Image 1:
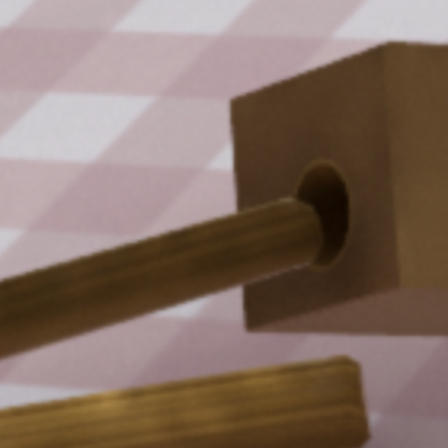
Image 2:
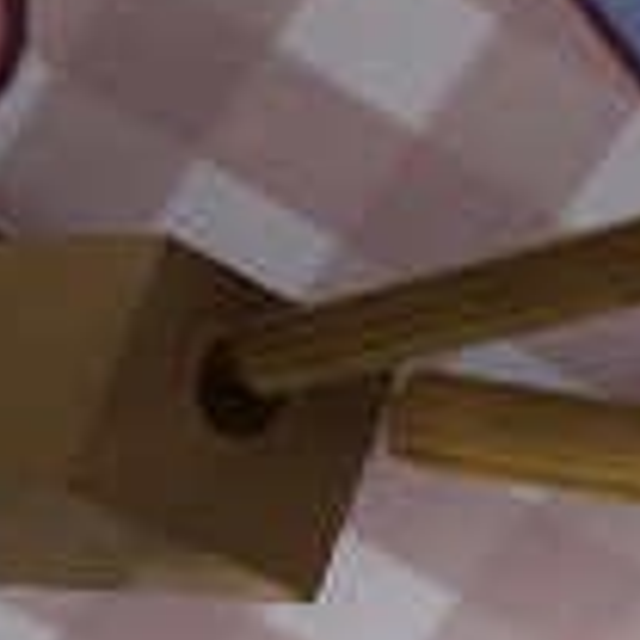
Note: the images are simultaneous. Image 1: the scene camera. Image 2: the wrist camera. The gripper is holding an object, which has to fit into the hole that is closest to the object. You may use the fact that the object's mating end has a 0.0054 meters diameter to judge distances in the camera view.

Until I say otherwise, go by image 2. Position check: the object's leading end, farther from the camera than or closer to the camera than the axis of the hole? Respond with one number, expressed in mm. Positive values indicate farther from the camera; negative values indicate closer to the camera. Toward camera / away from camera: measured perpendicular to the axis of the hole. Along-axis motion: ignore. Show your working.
Image 2: leading end at [252, 360], hole at [243, 386]
Image 1: leading end at [310, 227], hole at [321, 215]
Let g be the gap along the axis, d the offset away from image 2's camera, and s the offset downward in image 2
s ≈ -1.7 mm
In image 2 it looks 0.5 mm out along the axis: 0.58 g + 0.81 d + 0.01 s = 0.5
In image 1 it looks 0.8 mm out along the axis: 0.84 g + 0.45 d + 0.31 s = 0.8
Solving: g = 2.0 mm, d = -0.8 mm
=> -0.8
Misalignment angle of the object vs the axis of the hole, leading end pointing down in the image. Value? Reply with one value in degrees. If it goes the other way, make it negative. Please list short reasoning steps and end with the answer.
Leading end at [252, 360]
20 mm back along its center line: [496, 297]
If it were straight, that would be at [447, 356]
The difference has a component of 59.6 px up in the image
At about 15.92 px/mm, that's 59.6 / 15.92 = 3.7 mm
Its back end leans asin(3.7 / 20) = 11° that way, so its leading end points down in the image
=> +11
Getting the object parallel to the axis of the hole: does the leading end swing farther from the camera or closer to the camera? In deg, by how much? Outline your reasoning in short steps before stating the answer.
If it were straight, the object would be seen about 36° from end-on
It's seen about 50° from end-on
Its back end leans 50 - 36 = 14° farther from the camera, so its leading end points closer to the camera
=> Farther, 14°
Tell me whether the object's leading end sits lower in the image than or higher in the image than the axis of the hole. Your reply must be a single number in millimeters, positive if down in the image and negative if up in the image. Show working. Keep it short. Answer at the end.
Leading end at [252, 360], hole at [243, 386]
Gap along the axis ≈ 2.0 mm
Pushed straight in, it lands at [234, 360]
Its miss has a component of 25.4 px up in the image
Scale that way ≈ 15.07 px/mm
Offset = 25.4 / 15.07 = 1.7 mm
=> -1.7
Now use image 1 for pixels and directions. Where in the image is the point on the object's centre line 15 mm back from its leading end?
[131, 281]
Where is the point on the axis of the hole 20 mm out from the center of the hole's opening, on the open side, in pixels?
[86, 206]
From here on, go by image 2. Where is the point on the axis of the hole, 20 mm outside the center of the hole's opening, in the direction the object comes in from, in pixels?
[436, 384]
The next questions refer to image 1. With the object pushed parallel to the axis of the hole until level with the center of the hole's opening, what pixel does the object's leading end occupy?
[332, 228]
